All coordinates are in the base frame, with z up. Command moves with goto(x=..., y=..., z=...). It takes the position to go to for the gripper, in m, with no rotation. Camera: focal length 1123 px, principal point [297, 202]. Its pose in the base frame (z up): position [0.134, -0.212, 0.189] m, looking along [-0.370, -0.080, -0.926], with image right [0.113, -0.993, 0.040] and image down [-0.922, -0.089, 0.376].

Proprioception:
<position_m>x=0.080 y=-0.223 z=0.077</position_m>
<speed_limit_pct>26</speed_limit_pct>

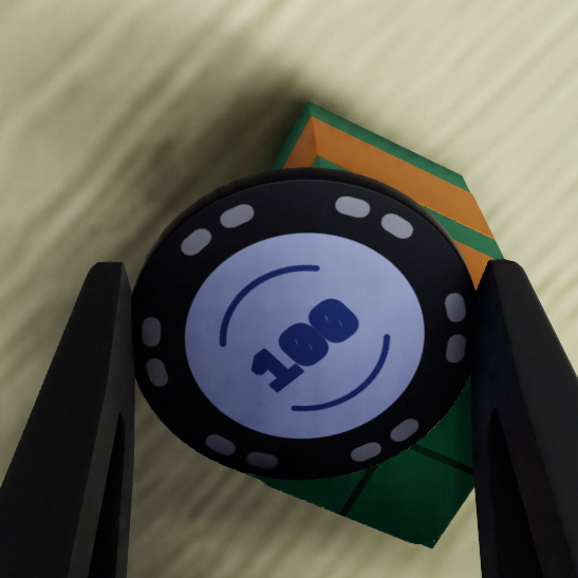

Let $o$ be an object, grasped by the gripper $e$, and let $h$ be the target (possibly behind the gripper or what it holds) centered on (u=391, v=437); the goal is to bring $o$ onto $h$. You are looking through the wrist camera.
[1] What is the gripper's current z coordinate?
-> 0.077 m

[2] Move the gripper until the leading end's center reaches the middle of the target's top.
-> goto(x=0.065, y=-0.236, z=0.076)
